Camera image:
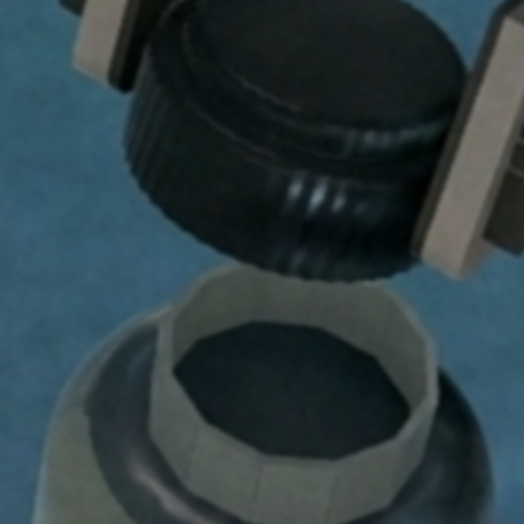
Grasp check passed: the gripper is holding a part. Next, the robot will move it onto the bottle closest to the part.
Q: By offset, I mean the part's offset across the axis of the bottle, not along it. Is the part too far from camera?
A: Yes

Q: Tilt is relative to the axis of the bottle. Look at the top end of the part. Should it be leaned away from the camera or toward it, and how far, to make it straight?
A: Toward the camera, 11 degrees

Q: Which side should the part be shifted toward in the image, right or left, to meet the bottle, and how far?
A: Right, 6.0 mm

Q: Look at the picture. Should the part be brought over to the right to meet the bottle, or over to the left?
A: right

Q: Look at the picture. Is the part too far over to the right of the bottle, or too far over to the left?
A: left

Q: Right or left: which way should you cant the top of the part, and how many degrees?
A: Left, 4 degrees
